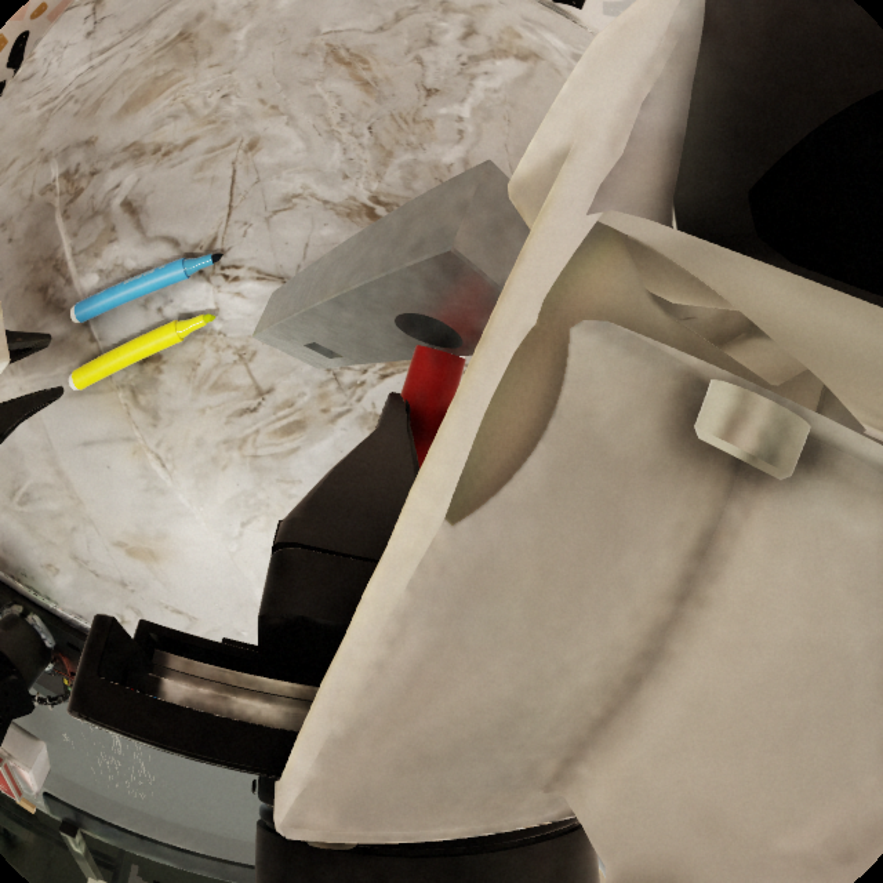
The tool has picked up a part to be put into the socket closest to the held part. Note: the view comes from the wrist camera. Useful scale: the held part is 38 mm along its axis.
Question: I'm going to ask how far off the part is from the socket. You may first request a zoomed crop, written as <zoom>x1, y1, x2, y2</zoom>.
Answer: <zoom>370, 280, 560, 470</zoom>
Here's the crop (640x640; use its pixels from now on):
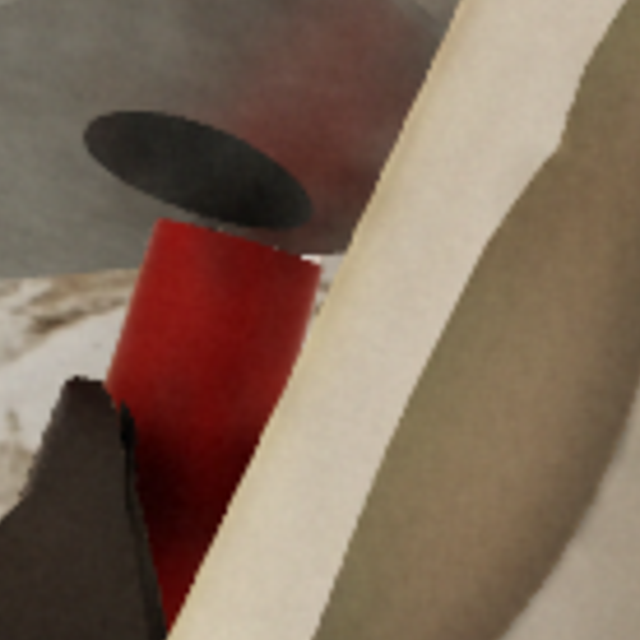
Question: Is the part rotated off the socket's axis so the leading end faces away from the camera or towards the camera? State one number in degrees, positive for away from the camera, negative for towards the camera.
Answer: -15
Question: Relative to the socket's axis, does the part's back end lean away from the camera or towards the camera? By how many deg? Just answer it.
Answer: 15° away
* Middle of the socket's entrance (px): (197, 172)
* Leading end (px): (240, 242)
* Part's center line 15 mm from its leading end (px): (192, 404)
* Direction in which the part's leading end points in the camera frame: [0.28, -0.95, -0.14]
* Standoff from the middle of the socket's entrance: 3.3 mm
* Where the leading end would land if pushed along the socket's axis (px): (252, 210)
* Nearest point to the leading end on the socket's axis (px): (184, 205)
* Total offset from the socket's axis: 7.0 mm
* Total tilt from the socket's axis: 16°
